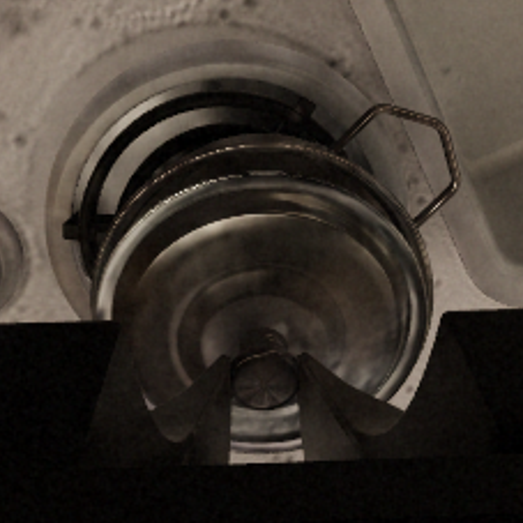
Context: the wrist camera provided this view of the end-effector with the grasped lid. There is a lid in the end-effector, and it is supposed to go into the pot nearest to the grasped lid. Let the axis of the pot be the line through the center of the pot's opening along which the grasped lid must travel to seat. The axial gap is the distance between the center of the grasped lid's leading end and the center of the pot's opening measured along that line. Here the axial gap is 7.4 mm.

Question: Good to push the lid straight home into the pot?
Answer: No. Tilt the lid's rear end 5° toward the viewer, pivoting on its leading end. Then guide it straight in.
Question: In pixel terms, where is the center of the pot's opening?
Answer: [263, 306]
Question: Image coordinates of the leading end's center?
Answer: [262, 320]
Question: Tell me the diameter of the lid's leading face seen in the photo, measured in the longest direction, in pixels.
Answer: 330 px
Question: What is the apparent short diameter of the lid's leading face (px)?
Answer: 279 px
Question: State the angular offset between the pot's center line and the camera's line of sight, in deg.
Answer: 34°
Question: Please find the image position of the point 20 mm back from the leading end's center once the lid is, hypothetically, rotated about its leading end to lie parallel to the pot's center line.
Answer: [264, 373]
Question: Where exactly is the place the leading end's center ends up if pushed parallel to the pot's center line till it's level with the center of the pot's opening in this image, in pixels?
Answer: [261, 304]
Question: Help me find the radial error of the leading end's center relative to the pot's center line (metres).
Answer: 0.0009 m
